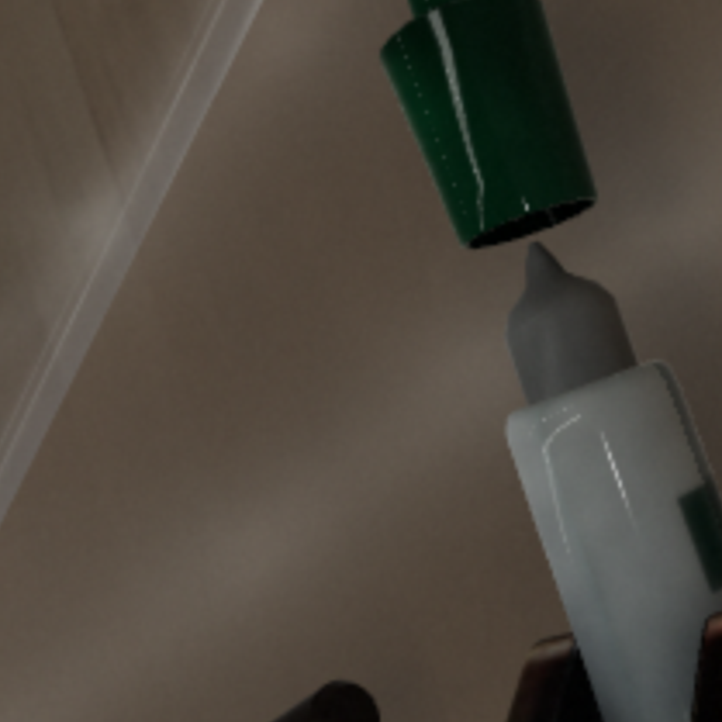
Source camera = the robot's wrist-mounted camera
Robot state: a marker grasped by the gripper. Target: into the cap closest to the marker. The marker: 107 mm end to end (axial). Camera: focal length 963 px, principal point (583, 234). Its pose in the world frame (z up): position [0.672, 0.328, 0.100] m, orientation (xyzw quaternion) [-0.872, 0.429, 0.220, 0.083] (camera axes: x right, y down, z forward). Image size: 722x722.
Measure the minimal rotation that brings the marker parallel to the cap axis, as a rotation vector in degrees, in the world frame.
[1, 0, 0]
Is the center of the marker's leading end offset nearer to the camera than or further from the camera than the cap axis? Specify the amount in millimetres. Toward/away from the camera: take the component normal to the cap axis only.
Unclear from this view: somewhere between 5.0 mm nearer and 6.0 mm further. I'd look again from closer, or from another side.
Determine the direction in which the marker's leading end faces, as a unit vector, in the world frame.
[0.50, 0.86, -0.01]
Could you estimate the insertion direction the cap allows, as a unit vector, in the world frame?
[0.51, 0.86, 0.01]
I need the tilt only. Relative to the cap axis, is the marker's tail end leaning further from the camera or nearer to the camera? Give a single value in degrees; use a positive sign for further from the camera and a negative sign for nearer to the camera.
-1
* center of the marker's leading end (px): (533, 242)
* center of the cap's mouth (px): (531, 224)
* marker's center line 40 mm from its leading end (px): (674, 636)
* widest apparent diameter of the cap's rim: 132 px
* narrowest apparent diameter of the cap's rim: 20 px
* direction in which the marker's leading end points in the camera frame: [-0.34, -0.93, 0.14]
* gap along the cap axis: 2.1 mm
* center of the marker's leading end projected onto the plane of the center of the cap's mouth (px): (526, 222)
